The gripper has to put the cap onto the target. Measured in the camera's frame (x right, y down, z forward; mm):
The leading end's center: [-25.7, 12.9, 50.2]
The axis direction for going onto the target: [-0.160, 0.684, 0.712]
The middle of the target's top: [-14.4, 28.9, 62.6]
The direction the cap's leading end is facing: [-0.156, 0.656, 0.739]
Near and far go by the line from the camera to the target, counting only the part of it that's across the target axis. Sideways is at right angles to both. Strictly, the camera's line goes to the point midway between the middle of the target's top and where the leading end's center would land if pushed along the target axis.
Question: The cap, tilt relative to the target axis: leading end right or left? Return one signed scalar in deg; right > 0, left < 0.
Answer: 1.1

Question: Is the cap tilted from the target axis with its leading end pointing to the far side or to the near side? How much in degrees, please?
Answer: 2.0 deg to the far side

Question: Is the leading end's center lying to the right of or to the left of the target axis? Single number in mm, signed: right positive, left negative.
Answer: -12

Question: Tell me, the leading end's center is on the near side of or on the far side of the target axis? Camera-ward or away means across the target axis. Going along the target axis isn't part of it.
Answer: far side
